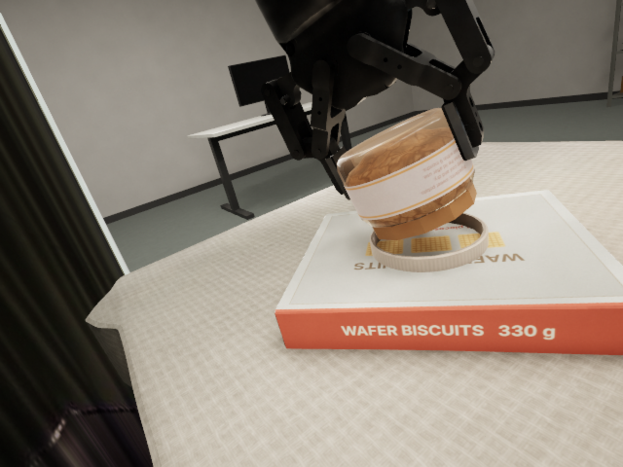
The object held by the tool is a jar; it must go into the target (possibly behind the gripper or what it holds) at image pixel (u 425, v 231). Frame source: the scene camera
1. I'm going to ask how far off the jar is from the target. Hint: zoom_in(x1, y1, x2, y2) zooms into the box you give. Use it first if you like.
zoom_in(330, 110, 530, 310)
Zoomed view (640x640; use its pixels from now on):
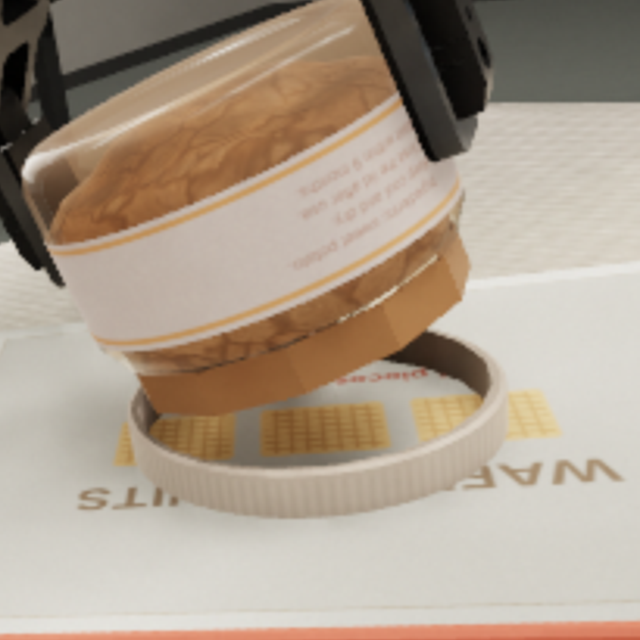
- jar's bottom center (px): x=297, y=330
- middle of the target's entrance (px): x=306, y=386
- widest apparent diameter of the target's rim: 353 px
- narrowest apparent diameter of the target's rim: 142 px
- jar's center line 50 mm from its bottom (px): x=209, y=131
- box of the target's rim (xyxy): [138, 321, 490, 467]
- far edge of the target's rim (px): x=298, y=324
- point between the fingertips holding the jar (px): x=258, y=230
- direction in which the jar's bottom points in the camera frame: [0.46, 0.85, 0.24]
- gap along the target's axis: 14.0 mm
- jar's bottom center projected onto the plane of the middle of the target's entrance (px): x=303, y=385
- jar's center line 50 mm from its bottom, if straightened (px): x=273, y=113
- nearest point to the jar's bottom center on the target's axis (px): x=299, y=331
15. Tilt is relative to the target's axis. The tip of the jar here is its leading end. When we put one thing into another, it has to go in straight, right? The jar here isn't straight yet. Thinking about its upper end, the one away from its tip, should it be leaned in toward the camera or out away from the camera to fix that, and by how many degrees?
In toward the camera, 3 degrees.
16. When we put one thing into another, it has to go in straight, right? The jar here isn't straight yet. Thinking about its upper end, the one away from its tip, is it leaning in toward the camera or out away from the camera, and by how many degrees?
Out away from the camera, 3 degrees.
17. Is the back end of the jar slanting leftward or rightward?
It slants leftward.
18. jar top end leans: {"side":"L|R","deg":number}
{"side":"L","deg":16}
